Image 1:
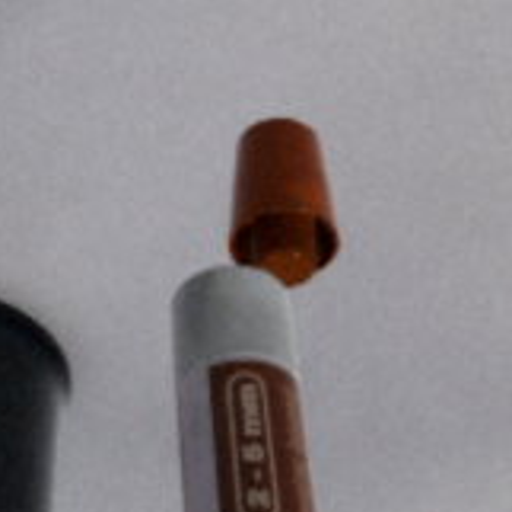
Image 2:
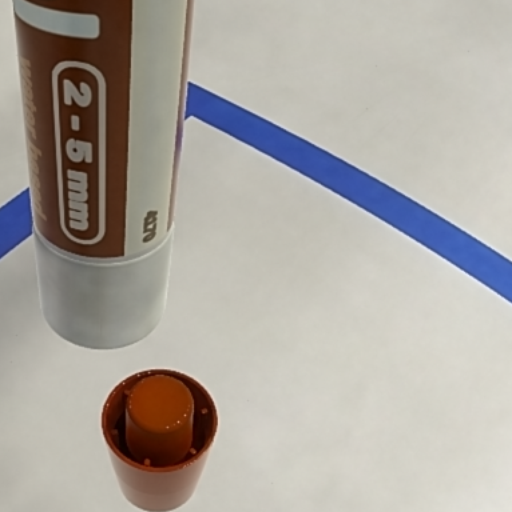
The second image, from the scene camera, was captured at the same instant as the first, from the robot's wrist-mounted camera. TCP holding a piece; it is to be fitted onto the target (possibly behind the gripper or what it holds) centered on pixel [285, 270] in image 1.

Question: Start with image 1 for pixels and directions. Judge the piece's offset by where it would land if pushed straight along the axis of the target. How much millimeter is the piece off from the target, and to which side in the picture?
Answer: 9 mm to the left
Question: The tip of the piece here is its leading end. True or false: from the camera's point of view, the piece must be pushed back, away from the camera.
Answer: True
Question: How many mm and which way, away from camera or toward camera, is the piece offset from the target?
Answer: 8 mm toward the camera.
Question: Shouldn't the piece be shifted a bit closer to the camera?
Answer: No
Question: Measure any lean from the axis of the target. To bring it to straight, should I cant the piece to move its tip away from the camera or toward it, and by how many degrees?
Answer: Tip toward the camera, 3°
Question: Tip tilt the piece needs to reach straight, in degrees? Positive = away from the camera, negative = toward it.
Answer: -3°
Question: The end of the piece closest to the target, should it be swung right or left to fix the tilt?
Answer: It should be swung right.
